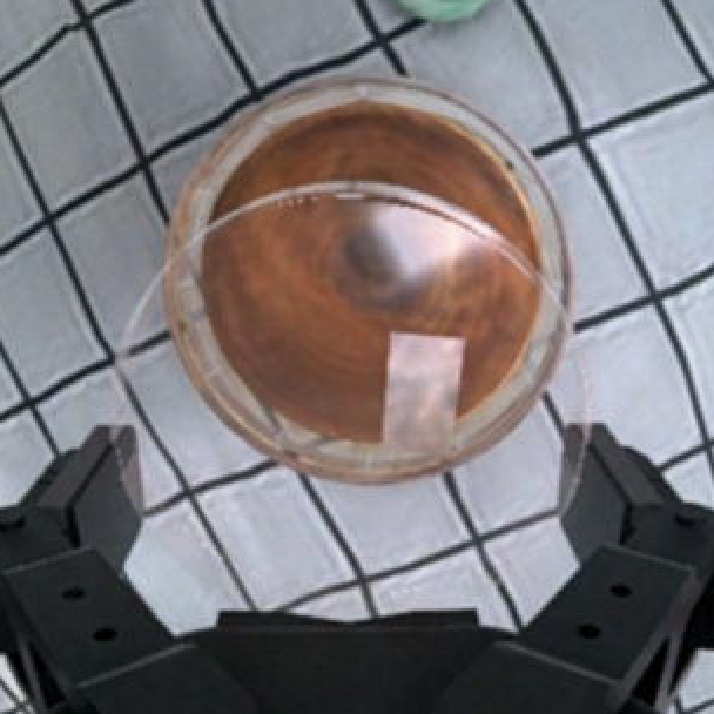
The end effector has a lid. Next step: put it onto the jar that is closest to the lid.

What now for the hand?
Swing the lid's back end 8° to the left and 7° toward the top of the picture, pivoting on its leading end. Shift the lid 0.7 mm to the right and 21.8 mm toward the top of the picture. Then slide it straight on.
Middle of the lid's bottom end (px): [350, 413]
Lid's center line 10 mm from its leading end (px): [349, 436]
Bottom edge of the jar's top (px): [363, 487]
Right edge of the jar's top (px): [577, 291]
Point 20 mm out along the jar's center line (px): [345, 304]
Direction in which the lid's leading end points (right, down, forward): [-0.05, -0.33, 0.94]
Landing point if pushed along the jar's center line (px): [359, 395]
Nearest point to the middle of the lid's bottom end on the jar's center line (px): [352, 296]
